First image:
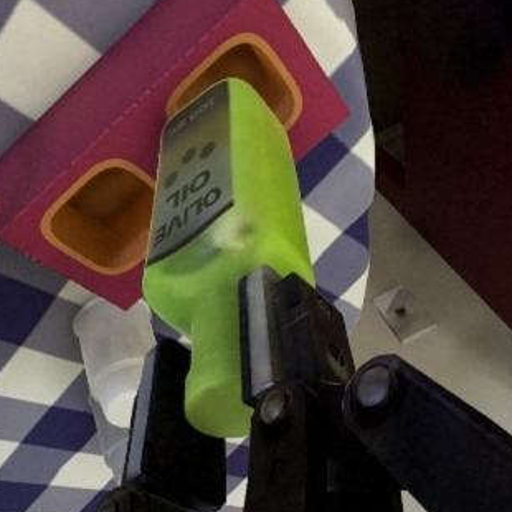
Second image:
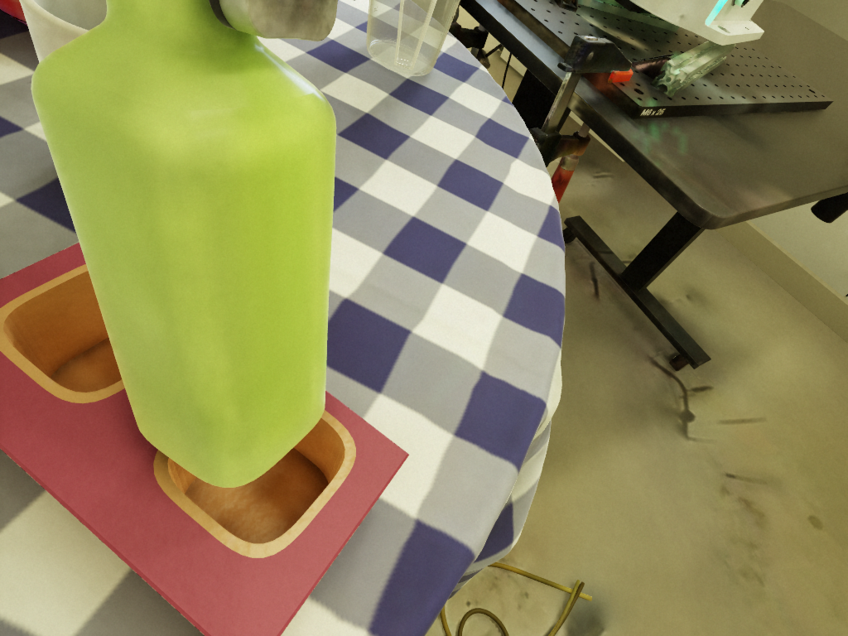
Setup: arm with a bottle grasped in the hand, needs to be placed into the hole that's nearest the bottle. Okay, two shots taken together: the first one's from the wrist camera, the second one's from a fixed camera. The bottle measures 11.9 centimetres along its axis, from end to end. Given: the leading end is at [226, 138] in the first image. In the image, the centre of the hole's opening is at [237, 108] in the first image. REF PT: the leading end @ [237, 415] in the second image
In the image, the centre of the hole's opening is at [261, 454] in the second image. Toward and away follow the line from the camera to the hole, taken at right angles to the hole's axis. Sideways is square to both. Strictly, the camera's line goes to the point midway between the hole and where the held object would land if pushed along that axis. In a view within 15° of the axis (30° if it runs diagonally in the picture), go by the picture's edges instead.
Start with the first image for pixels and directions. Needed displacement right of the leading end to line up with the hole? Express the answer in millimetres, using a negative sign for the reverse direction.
10

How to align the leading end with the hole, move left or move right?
Right

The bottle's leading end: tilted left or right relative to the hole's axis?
Right

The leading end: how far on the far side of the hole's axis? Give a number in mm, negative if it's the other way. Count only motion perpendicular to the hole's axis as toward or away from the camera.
0
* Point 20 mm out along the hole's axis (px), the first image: [255, 131]
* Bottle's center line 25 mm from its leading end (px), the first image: [229, 174]
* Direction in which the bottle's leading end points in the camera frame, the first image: [-0.12, -0.68, 0.72]
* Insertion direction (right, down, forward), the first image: [-0.38, -0.63, 0.68]
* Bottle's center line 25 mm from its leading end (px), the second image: [229, 349]
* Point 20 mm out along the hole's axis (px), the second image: [263, 426]
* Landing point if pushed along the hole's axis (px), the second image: [238, 432]
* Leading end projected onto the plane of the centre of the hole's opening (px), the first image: [217, 124]
